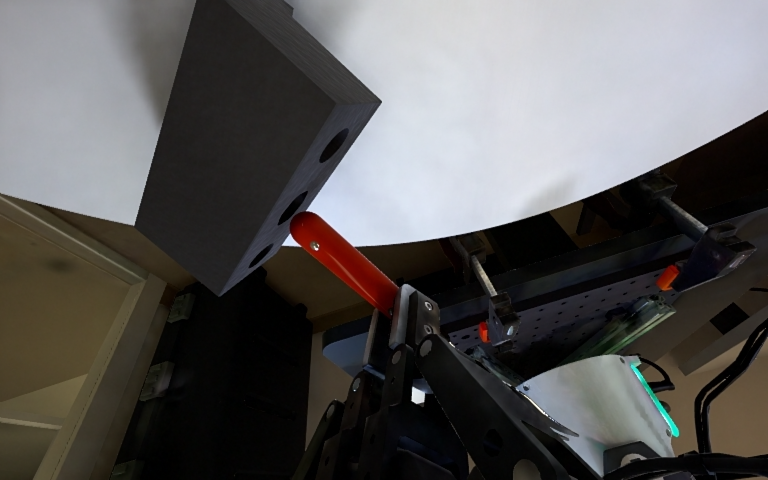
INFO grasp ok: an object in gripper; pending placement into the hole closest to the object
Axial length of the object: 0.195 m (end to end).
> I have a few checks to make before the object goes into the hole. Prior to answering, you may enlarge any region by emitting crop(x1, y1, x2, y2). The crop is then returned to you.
crop(240, 150, 410, 320)
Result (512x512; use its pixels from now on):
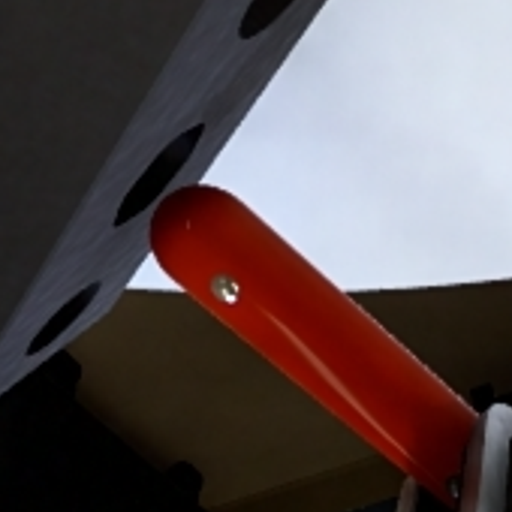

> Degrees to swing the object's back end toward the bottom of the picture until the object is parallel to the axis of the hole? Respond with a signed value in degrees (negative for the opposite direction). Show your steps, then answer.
Leading end at (161, 201)
50 mm back along its center line: (389, 398)
If it were straight, that would be at (389, 399)
The difference has a component of 1.1 px toward the top of the picture
At about 5.97 px/mm, that's 1.1 / 5.97 = 0.2 mm
Its back end leans asin(0.2 / 50) = 0° that way
=> 0

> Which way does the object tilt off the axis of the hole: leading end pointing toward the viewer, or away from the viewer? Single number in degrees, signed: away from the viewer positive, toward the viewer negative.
0
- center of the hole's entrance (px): (159, 175)
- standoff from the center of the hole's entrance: 2.8 mm
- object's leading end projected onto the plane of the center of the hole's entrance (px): (148, 190)
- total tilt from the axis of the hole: 0 degrees
